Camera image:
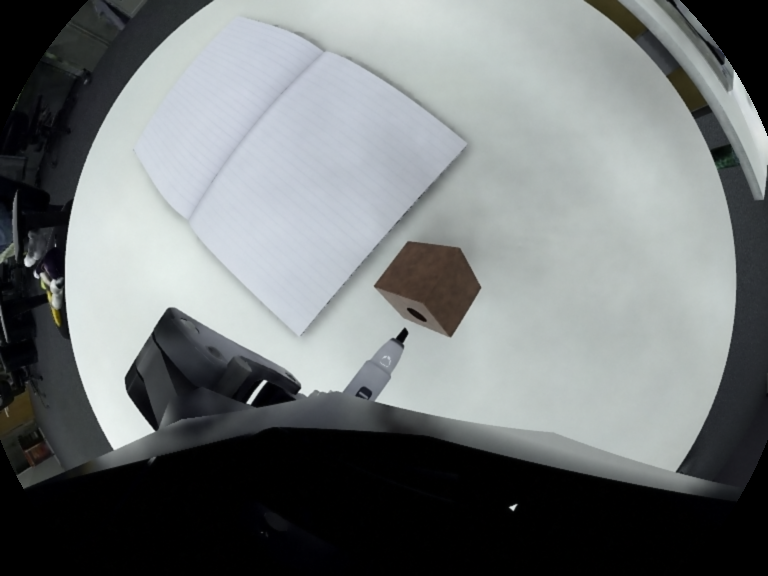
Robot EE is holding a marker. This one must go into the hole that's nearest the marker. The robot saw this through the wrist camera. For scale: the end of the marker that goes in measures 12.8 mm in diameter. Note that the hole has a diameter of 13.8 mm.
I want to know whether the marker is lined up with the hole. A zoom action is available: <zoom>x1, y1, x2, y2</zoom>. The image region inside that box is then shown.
<zoom>320, 270, 450, 400</zoom>
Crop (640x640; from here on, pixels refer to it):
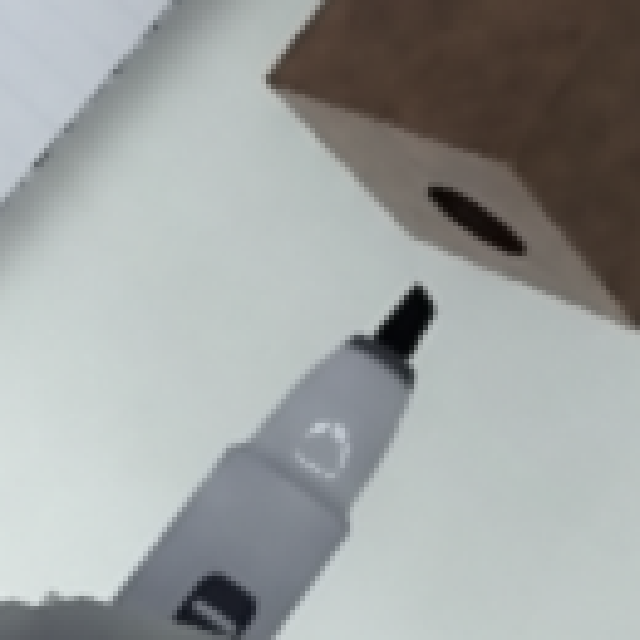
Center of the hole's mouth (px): (476, 221)
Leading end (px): (428, 294)
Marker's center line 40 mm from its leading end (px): (219, 583)
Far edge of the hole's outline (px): (468, 232)
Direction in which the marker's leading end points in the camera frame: [0.58, -0.74, 0.34]
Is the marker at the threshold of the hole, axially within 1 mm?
No
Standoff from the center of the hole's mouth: 11 mm
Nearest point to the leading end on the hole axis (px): (423, 297)
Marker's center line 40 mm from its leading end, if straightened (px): (221, 583)
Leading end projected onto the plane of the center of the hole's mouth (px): (482, 217)
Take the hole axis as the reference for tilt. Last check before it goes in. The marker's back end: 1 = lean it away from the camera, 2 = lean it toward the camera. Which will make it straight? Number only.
1
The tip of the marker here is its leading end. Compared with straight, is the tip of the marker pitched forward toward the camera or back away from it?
The tip is pitched back away from the camera.
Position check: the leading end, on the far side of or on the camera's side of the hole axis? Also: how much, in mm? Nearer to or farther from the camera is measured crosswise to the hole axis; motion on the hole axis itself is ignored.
Unclear from this view: somewhere between 7 mm to the camera's side and 4 mm to the far side. A closer look or another angle would help.
